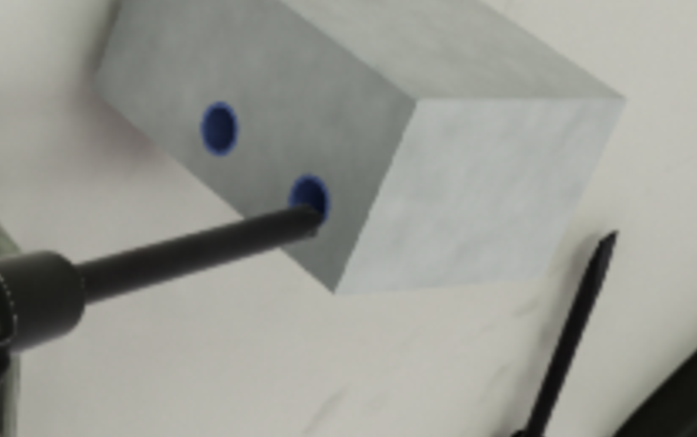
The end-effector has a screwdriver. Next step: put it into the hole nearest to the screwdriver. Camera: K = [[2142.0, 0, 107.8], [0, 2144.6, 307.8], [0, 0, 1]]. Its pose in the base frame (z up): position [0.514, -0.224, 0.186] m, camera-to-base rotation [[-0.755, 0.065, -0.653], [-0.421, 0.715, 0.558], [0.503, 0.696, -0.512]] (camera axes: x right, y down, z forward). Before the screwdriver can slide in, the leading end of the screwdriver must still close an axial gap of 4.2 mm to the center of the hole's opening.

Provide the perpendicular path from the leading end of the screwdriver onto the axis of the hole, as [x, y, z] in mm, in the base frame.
[0.0, 2.5, -5.4]
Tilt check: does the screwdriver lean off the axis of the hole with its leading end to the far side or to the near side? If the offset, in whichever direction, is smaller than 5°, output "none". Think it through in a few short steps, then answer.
Leading end at (319, 217)
50 mm back along its center line: (128, 271)
If it were straight, that would be at (6, 234)
The difference has a component of 97.8 px to the near side
At about 5.93 px/mm, that's 97.8 / 5.93 = 16.5 mm
Its rear end leans asin(16.5 / 50) = 19° that way, so its leading end points to the far side
So: far side
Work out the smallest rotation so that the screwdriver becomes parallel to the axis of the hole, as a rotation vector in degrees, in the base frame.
[0, 17, 10]
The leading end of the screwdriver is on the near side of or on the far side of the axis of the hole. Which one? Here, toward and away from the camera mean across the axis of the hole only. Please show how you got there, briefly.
Leading end at (319, 217), hole at (309, 202)
Gap along the axis ≈ 4.2 mm
Pushed straight in, it lands at (342, 216)
Its miss has a component of 32.3 px to the near side
Scale that way ≈ 5.73 px/mm
Offset = 32.3 / 5.73 = 5.6 mm
So: near side
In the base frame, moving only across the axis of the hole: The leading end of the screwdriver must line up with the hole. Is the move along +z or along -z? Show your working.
Move toward the bottom of the picture ≈ -2.0 mm, along [0.00, 0.72, 0.70]
Move to the far side ≈ 5.6 mm, along [0.00, 0.70, -0.72]
z: -2.0 × 0.7 + 5.6 × -0.72 = -5.4 mm
So: -z
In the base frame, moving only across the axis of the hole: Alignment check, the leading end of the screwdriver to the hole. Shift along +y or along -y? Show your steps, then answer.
Move toward the bottom of the picture ≈ -2.0 mm, along [0.00, 0.72, 0.70]
Move to the far side ≈ 5.6 mm, along [0.00, 0.70, -0.72]
y: -2.0 × 0.72 + 5.6 × 0.7 = 2.5 mm
So: +y
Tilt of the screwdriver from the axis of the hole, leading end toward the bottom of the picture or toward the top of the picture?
up
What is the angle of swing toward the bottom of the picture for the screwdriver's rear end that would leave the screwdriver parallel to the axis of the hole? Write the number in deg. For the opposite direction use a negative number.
-5
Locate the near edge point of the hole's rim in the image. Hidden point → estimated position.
(326, 201)
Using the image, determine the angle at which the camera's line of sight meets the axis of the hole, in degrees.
44
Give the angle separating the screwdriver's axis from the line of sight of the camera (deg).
25
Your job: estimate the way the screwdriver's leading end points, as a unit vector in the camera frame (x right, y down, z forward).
[0.49, -0.15, 0.86]
